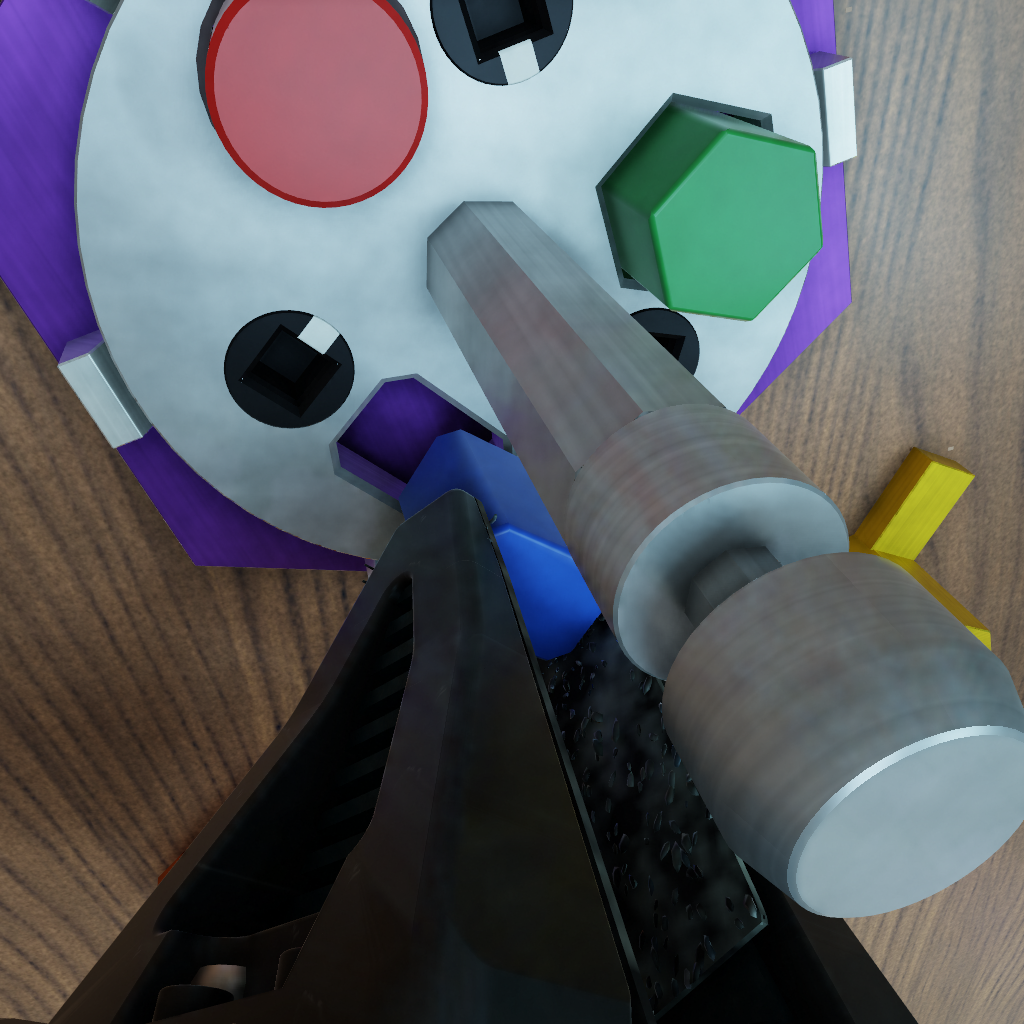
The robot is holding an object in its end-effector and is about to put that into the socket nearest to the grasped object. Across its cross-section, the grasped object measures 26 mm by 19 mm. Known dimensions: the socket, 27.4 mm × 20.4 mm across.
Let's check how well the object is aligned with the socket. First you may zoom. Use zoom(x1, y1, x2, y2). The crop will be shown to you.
zoom(110, 250, 630, 770)
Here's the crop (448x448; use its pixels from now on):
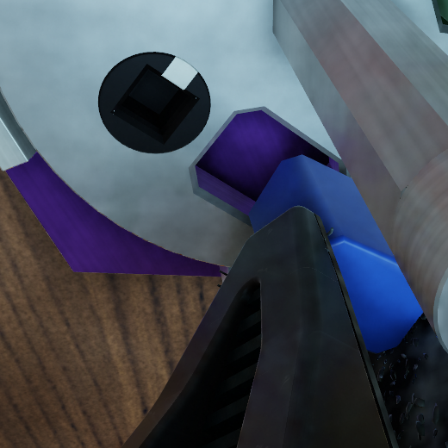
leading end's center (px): (317, 209)
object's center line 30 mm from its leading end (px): (358, 294)
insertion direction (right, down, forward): [-0.25, -0.53, 0.81]
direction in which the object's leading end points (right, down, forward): [-0.27, -0.51, 0.82]
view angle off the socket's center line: 30°
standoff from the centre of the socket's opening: 3.1 mm
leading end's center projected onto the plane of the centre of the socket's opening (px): (314, 201)
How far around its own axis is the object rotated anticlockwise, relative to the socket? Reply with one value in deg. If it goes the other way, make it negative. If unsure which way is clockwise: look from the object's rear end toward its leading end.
8
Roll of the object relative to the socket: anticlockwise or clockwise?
anticlockwise
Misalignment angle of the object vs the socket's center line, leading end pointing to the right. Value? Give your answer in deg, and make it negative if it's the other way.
-1
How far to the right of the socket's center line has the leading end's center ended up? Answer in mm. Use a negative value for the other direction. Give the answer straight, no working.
6.4
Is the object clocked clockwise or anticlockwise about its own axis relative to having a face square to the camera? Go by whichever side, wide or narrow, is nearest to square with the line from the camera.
anticlockwise
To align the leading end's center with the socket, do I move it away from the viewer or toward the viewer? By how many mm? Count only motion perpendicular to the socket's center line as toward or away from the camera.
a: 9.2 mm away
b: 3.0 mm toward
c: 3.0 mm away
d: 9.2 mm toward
d
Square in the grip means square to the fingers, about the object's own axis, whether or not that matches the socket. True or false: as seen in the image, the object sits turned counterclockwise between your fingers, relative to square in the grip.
True
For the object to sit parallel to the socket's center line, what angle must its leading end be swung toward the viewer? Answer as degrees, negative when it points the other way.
1
